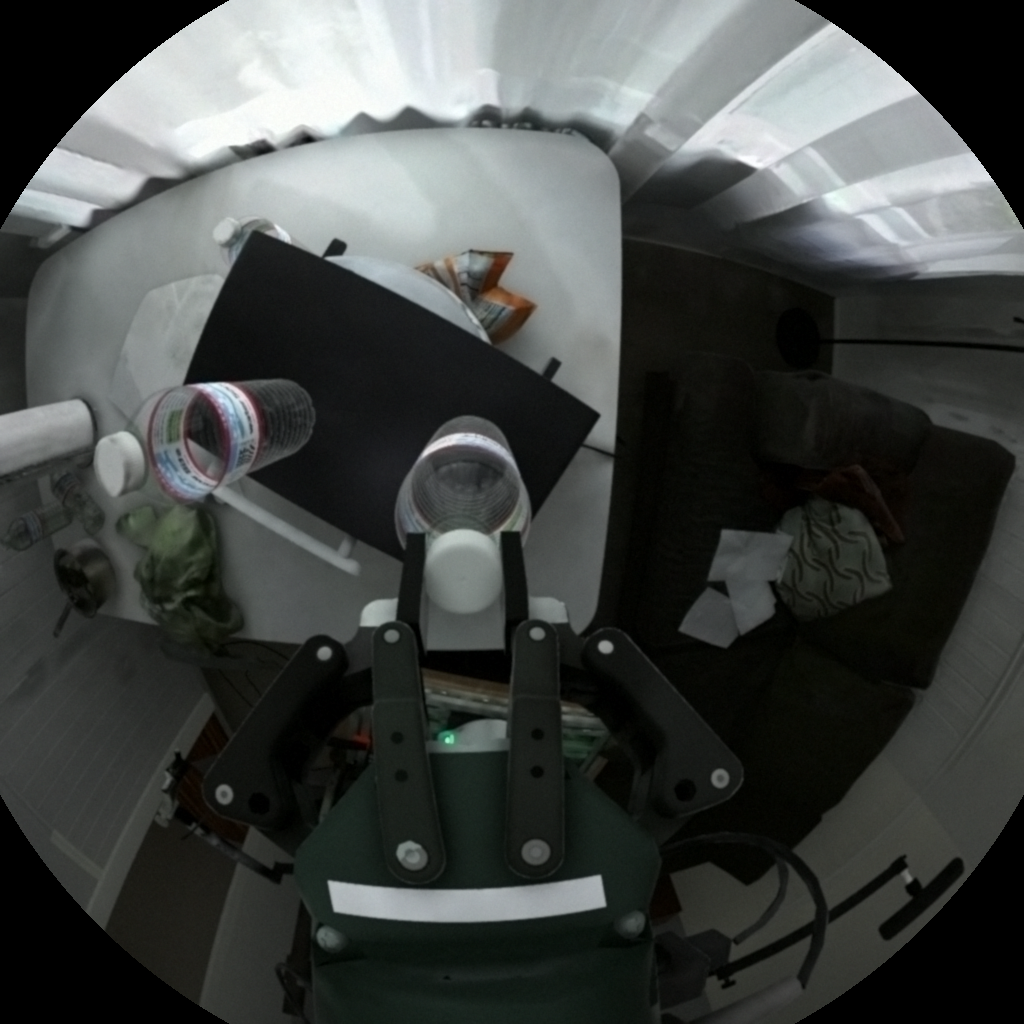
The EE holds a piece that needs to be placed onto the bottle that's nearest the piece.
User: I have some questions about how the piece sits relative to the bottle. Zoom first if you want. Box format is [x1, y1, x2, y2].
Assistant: [380, 470, 540, 630]
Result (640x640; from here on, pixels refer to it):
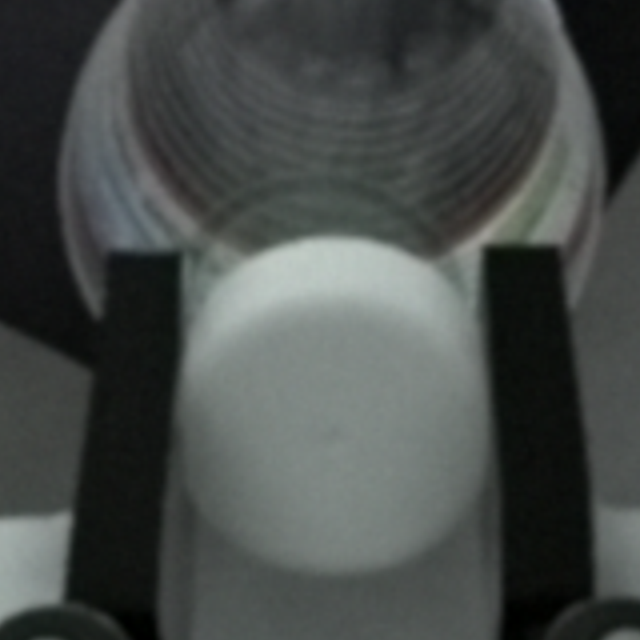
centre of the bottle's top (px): (317, 318)
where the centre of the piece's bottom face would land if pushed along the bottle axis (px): (338, 335)
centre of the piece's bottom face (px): (335, 385)

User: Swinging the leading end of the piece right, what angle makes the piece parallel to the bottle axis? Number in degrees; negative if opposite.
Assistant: 0

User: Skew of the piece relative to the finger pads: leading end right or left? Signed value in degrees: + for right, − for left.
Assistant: 0
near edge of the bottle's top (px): (326, 175)

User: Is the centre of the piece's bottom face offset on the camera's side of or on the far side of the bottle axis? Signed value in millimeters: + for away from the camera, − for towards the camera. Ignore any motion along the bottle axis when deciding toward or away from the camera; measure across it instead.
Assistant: 1.6

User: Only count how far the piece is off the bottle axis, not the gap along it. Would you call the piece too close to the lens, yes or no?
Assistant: No
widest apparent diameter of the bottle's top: 302 px
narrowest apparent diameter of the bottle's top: 269 px
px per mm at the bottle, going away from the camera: 9.7
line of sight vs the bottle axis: 25°
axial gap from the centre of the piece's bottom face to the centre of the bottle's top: 10.3 mm
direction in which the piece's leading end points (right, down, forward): [-0.10, -0.30, 0.95]
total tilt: 2°
